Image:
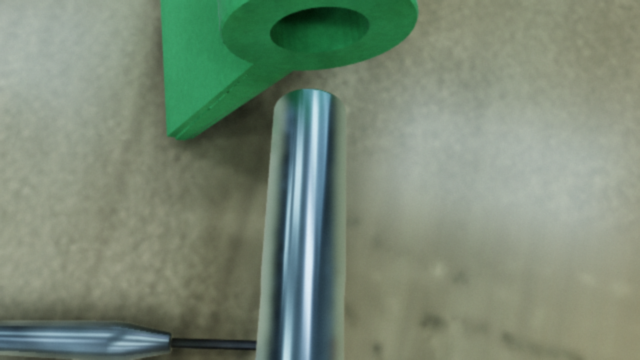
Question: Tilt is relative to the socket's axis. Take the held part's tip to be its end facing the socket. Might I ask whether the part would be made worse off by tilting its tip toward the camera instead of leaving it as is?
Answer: No
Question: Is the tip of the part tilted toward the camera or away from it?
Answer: away
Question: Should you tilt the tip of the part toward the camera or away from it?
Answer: toward
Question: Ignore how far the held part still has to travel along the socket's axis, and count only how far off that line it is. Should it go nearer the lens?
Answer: Yes
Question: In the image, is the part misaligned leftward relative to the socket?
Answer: Yes
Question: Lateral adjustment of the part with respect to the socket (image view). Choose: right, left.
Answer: Right
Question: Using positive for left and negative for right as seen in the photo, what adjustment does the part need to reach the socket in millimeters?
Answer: -3 mm
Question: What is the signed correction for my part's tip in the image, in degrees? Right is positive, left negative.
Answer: -6°
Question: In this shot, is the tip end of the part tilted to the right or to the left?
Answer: It's tilted to the right.
